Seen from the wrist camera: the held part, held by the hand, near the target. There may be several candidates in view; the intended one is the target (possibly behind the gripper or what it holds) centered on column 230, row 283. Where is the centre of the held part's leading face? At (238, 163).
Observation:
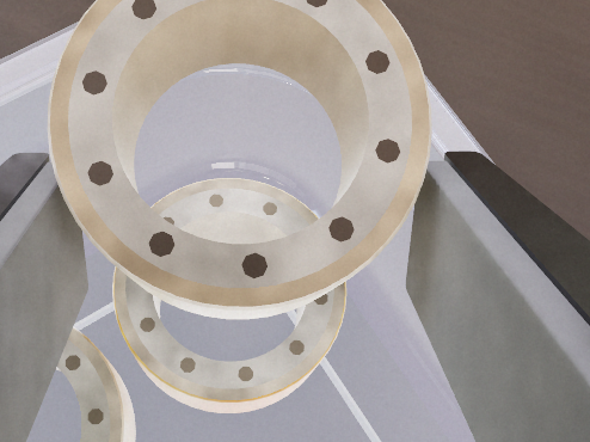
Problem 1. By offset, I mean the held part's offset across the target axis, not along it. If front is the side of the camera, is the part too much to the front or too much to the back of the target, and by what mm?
Too much to the back, 6.6 mm.
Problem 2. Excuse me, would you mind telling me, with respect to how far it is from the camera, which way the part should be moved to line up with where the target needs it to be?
Nearer the camera
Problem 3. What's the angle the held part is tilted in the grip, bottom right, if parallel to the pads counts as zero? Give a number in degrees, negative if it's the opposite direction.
-1
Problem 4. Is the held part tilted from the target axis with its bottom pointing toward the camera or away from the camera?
Away
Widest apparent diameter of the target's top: 236 px
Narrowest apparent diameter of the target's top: 225 px
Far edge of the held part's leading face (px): (248, 15)
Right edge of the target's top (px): (348, 292)
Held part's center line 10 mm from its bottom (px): (239, 139)
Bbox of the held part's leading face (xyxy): [80, 14, 393, 319]
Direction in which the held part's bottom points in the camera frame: [-0.03, 0.12, 0.99]
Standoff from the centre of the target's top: 33.7 mm
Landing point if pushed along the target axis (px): (232, 247)
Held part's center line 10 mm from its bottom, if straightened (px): (240, 125)
